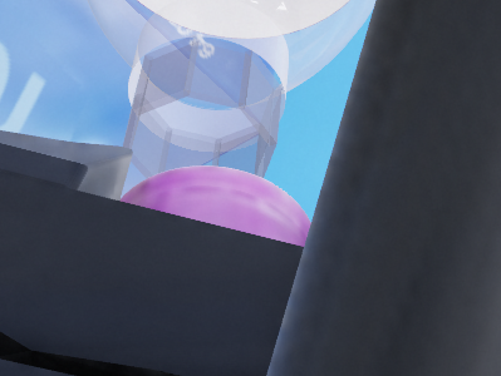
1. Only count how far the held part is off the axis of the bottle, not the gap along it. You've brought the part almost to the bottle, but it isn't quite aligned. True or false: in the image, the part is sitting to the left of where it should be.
False
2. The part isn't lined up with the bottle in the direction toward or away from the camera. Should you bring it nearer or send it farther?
Farther
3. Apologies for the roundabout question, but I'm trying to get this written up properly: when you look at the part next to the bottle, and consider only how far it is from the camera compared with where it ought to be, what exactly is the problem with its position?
It's too close to the camera
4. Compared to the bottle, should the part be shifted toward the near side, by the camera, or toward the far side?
Toward the far side, 2.2 mm.
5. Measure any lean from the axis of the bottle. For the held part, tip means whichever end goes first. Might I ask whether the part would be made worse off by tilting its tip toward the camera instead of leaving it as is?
No
